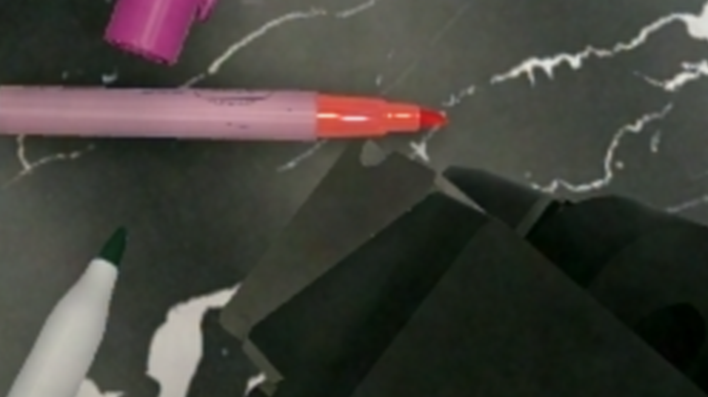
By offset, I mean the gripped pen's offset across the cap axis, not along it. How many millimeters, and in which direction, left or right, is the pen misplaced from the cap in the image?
7.1 mm, right
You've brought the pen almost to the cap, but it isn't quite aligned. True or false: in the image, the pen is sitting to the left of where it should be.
False
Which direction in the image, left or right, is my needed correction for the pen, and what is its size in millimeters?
Left, 7.1 mm
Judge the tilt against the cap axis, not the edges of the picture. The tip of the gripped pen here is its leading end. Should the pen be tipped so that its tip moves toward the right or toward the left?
Its tip should move toward the left.
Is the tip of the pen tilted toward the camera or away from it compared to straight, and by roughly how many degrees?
Away from the camera, 27°
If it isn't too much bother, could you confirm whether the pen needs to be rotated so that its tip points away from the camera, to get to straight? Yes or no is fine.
No
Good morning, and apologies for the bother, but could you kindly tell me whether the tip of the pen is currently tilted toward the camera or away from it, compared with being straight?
Away
